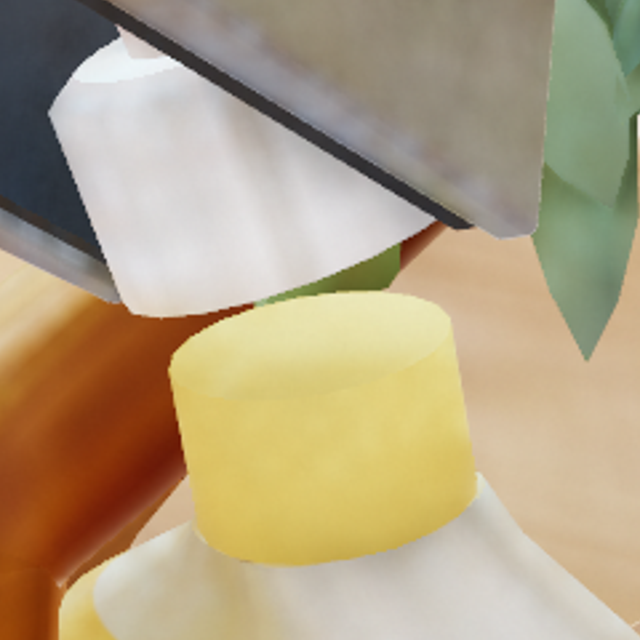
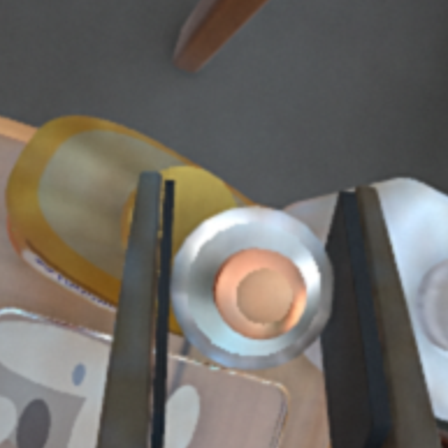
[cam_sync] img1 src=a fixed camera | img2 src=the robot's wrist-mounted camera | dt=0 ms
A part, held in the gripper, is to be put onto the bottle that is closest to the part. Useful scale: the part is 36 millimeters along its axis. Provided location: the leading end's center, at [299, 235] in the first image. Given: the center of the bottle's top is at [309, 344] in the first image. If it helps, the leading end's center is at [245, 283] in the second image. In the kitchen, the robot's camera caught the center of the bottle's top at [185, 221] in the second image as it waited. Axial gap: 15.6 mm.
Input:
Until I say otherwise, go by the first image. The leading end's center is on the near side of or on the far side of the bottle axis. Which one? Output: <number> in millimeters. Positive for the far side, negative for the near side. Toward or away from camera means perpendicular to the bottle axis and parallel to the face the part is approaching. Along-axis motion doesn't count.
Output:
-16.5
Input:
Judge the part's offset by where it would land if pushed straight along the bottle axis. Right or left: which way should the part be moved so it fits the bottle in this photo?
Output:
left
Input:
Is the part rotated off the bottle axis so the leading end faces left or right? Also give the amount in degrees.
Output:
11° right
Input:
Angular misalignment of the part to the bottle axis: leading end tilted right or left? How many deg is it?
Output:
11° right
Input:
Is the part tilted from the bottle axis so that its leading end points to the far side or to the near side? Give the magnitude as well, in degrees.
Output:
4° to the near side
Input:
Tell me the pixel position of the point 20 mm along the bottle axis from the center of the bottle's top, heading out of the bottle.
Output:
[271, 128]
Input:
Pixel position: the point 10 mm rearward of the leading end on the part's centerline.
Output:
[256, 123]
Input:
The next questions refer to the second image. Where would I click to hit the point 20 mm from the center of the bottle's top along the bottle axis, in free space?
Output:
[206, 216]
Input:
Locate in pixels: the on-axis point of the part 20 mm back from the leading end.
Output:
[254, 290]
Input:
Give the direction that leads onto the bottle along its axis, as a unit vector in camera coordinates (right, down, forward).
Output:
[-0.28, -0.05, 0.96]
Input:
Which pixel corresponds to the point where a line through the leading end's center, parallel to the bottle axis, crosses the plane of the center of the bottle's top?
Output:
[226, 282]
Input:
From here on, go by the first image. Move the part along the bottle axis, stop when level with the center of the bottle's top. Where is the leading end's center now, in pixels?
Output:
[330, 410]
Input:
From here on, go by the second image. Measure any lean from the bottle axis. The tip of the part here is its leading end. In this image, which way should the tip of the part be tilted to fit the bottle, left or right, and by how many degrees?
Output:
Left, 11 degrees
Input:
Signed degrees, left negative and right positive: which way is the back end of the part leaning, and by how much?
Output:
-11°
